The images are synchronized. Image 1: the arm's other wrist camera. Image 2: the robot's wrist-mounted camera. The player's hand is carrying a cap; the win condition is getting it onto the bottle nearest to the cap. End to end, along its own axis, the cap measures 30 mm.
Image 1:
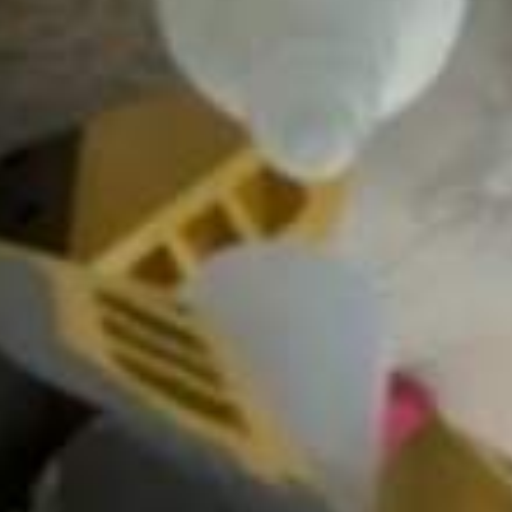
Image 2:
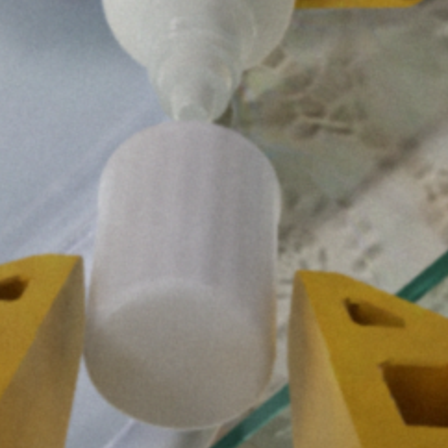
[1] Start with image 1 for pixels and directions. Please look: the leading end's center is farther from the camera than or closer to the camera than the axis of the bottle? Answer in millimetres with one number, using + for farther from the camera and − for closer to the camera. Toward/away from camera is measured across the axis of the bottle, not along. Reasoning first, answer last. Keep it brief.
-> Image 1: leading end at (280, 331), bottle at (310, 158)
Image 2: leading end at (189, 198), bottle at (192, 116)
Let g be the gap along the axis, d the offset away from image 1's camera, and s the offset to the right in image 1
s ≈ -3.4 mm
In image 1 it looks 18.6 mm out along the axis: 0.48 g + 0.88 d + 0.01 s = 18.6
In image 2 it looks 11.2 mm out along the axis: 0.54 g - 0.71 d + 0.45 s = 11.2
Solving: g = 29.9 mm, d = 4.8 mm
So: 4.8
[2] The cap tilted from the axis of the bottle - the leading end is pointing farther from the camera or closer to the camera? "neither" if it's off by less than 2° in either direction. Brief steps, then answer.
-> Leading end at (280, 331)
10 mm back along its center line: (276, 390)
If it were straight, that would be at (279, 385)
The difference has a component of 5.4 px farther from the camera
At about 7.98 px/mm, that's 5.4 / 7.98 = 0.7 mm
Its rear end leans asin(0.7 / 10) = 4° that way, so its leading end points closer to the camera
So: closer
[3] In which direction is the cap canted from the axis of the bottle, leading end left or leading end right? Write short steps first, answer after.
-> Leading end at (280, 331)
10 mm back along its center line: (276, 390)
If it were straight, that would be at (279, 385)
The difference has a component of 3.6 px left
At about 9.67 px/mm, that's 3.6 / 9.67 = 0.4 mm
Its rear end leans asin(0.4 / 10) = 2° that way, so its leading end points right
So: right
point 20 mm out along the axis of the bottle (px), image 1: (311, 244)
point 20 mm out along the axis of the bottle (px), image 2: (188, 187)
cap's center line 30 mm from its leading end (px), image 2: (177, 362)
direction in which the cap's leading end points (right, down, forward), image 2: [0.06, -0.39, 0.92]
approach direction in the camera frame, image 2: [0.05, -0.46, 0.89]
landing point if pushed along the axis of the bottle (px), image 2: (196, 86)
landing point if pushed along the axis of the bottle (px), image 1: (282, 193)
